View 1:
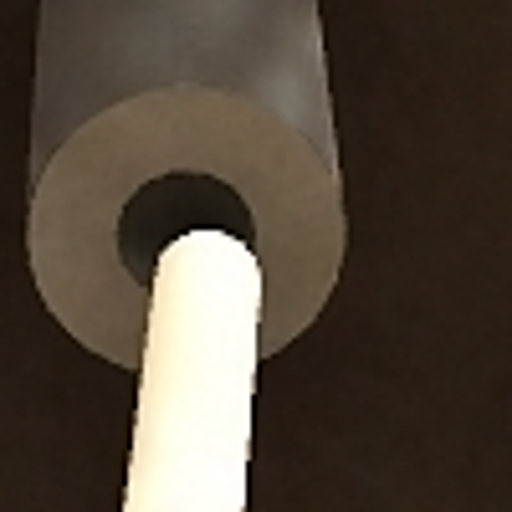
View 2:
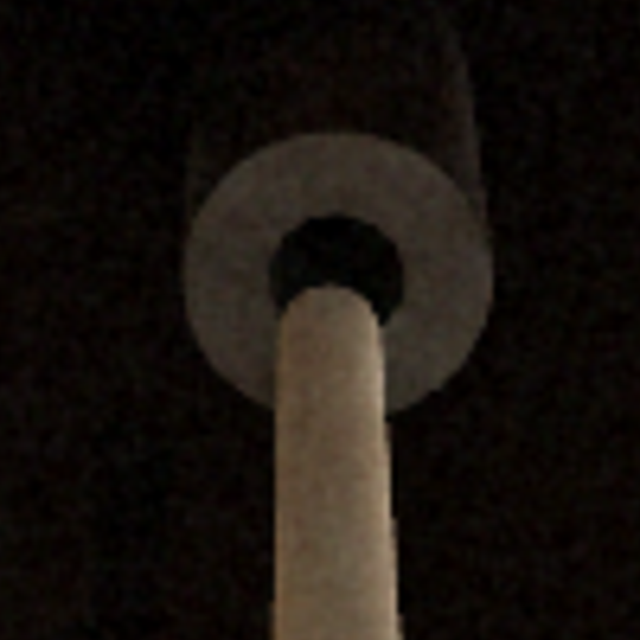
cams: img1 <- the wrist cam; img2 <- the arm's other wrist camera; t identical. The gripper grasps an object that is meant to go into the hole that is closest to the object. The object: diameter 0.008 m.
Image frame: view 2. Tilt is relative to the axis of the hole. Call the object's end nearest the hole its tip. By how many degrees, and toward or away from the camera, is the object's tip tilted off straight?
4 degrees, away from the camera.
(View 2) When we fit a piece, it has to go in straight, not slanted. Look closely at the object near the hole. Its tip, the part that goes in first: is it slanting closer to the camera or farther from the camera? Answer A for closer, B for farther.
B
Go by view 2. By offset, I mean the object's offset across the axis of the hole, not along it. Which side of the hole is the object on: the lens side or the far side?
the far side
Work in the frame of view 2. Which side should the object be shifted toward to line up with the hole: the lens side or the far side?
the lens side
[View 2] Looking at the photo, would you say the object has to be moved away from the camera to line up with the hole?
No
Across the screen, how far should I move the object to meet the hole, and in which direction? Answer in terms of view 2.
1 mm to the right
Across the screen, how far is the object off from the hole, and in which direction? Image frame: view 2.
1 mm to the left
